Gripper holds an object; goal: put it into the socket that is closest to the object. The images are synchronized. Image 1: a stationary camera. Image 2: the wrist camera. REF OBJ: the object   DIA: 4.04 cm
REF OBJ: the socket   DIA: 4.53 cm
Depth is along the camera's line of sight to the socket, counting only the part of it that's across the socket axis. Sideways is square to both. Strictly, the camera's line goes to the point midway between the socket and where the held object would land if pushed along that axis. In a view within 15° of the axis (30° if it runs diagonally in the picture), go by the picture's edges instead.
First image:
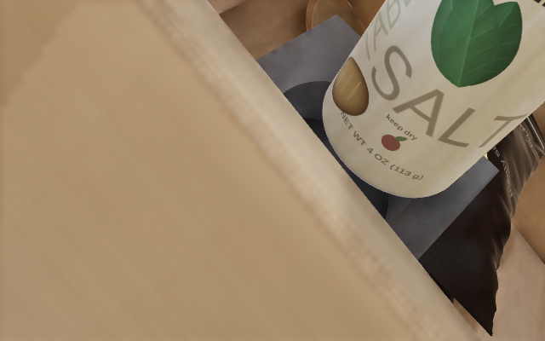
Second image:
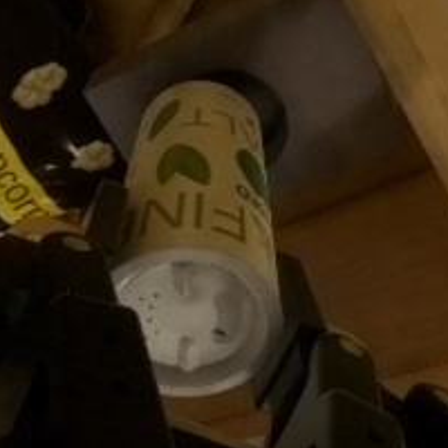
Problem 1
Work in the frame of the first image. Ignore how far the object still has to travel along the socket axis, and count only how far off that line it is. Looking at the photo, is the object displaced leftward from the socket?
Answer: No

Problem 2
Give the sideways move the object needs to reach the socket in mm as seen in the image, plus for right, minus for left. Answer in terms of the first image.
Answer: -6.8 mm

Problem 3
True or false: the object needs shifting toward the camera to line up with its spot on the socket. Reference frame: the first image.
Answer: True

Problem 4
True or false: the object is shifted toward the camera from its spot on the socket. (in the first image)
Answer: False
